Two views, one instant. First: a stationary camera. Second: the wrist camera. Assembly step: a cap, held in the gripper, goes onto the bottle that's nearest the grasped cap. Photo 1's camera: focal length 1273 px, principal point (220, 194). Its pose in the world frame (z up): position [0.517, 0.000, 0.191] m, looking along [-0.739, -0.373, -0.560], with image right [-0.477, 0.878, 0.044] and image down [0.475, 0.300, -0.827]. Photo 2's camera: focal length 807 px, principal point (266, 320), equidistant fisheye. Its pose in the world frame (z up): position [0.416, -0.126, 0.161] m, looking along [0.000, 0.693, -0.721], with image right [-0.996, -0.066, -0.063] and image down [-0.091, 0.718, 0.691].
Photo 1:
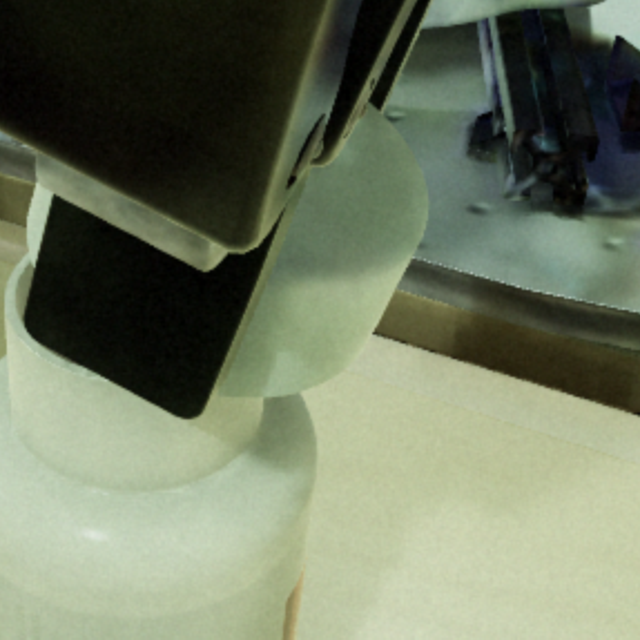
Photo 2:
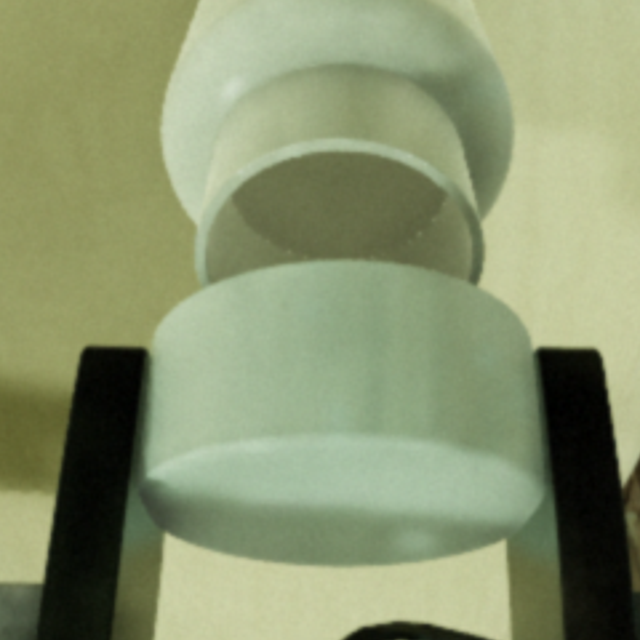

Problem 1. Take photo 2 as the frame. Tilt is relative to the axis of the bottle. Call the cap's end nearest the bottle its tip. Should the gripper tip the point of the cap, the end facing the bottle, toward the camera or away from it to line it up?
Away from it
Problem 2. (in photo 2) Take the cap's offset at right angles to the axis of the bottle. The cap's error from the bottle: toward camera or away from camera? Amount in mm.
Away from camera, 8.8 mm.
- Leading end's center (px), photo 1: (205, 257)
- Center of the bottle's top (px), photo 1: (138, 291)
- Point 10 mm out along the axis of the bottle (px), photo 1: (139, 228)
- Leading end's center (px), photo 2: (341, 368)
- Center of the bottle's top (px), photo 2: (339, 265)
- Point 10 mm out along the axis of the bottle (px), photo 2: (340, 325)
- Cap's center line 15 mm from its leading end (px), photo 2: (340, 490)
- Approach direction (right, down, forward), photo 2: [0.06, -0.69, 0.72]
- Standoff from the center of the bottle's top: 8.1 mm
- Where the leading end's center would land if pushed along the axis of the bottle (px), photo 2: (341, 320)
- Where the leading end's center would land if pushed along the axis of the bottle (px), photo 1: (203, 308)
